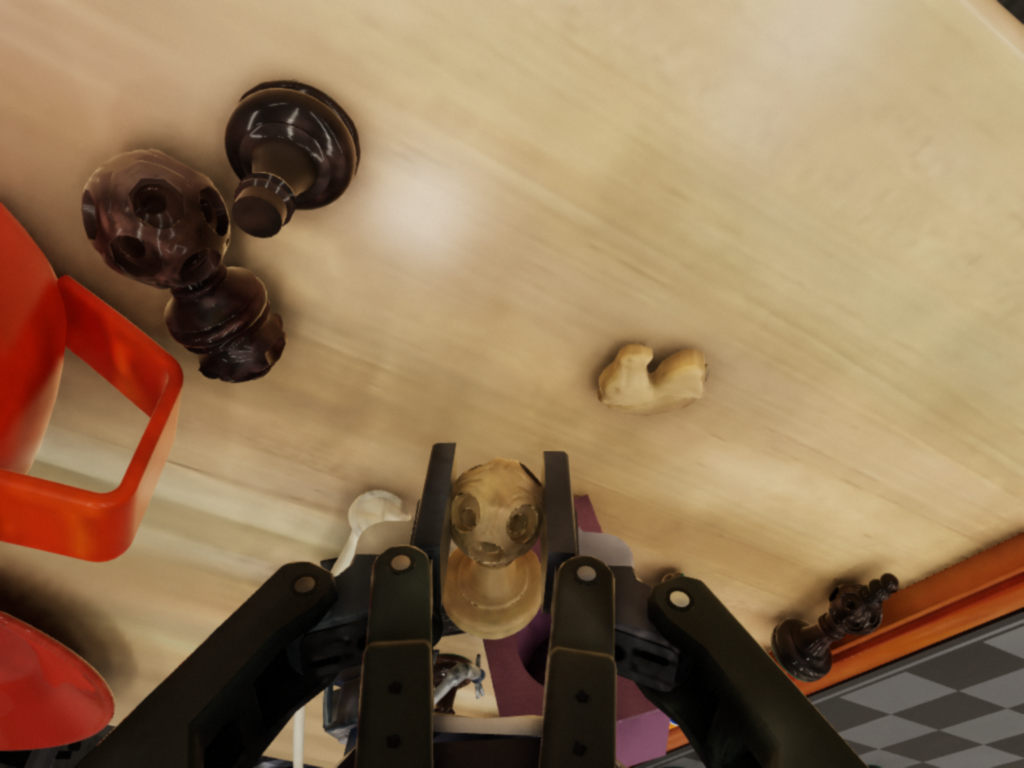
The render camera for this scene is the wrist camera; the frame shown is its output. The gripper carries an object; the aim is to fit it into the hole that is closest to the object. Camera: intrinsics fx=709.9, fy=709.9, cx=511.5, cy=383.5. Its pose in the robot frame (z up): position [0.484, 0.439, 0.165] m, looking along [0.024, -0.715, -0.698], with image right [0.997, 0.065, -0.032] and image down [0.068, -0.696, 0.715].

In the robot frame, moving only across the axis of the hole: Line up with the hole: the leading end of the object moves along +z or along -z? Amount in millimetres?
-z, 1.3 mm

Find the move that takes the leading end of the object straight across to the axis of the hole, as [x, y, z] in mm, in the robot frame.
[20.3, 3.6, -1.3]

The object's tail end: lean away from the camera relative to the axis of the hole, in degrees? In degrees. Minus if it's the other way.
-2.6

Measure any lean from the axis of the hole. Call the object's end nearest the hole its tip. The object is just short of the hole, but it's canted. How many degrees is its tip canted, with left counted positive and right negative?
+9.0°

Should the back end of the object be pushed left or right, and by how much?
Left, 9.0°

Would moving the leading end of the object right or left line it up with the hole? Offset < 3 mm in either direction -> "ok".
Right

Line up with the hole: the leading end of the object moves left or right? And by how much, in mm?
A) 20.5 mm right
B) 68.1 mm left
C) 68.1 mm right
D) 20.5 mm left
A

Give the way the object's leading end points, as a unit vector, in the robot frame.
[0.01, -1.00, -0.01]
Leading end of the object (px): (492, 591)
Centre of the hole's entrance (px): (568, 639)
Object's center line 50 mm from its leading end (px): (499, 497)
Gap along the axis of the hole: 36.1 mm
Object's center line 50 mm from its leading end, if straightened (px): (467, 494)
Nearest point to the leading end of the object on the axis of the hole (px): (561, 586)
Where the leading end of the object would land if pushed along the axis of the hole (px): (506, 644)
